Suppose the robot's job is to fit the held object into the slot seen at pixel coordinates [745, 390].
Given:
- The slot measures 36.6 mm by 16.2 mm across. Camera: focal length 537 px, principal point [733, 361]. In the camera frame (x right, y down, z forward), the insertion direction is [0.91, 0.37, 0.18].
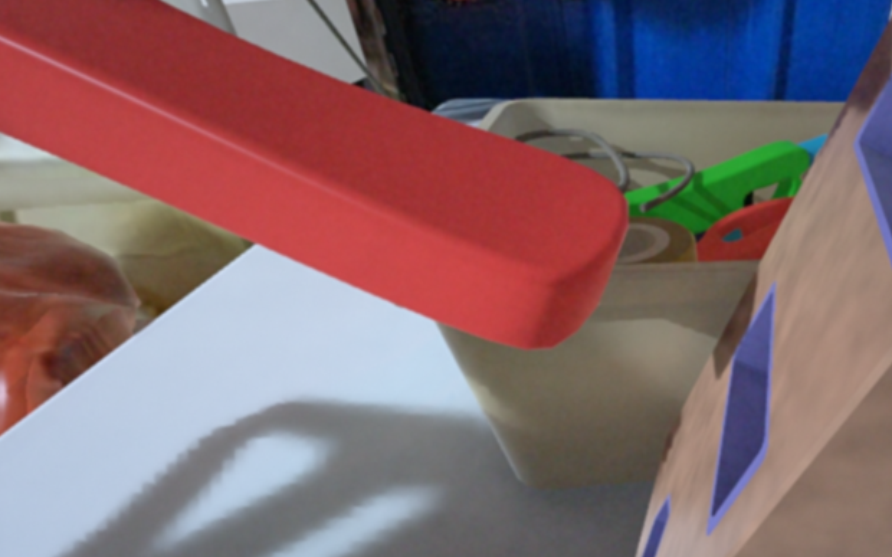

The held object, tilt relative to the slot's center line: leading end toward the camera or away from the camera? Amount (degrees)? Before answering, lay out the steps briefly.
If it were straight, the held object would be seen about 95° from end-on
It's seen about 93° from end-on
Its tail end leans 95 - 93 = 2° toward the camera, so its leading end points away from the camera
=> Away, 2°
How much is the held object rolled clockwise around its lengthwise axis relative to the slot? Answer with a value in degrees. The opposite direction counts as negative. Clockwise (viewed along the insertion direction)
3
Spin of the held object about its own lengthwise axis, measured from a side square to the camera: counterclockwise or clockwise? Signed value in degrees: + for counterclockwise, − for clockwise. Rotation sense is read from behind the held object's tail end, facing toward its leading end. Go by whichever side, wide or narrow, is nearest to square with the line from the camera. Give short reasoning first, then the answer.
Across its leading end, its midline runs from [597, 307] to [623, 238]
Square to the camera, that would run from [592, 316] to [627, 232]
So it's rolled about 35° clockwise
=> -35
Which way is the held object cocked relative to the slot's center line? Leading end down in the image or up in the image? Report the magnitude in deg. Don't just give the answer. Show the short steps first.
Leading end at [609, 274]
50 mm back along its center line: [282, 130]
If it were straight, that would be at [286, 137]
The difference has a component of 5.2 px up in the image
At about 6.86 px/mm, that's 5.2 / 6.86 = 0.8 mm
Its tail end leans asin(0.8 / 50) = 1° that way, so its leading end points down in the image
=> Down, 1°
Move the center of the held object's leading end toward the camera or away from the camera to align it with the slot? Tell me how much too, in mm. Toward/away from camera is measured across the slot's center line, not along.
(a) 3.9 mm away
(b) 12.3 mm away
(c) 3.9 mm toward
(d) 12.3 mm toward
d
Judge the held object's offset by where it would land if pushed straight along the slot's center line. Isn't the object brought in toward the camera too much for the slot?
No
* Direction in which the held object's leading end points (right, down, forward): [0.90, 0.39, 0.21]
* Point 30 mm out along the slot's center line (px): [552, 313]
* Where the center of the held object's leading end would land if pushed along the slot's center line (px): [751, 334]
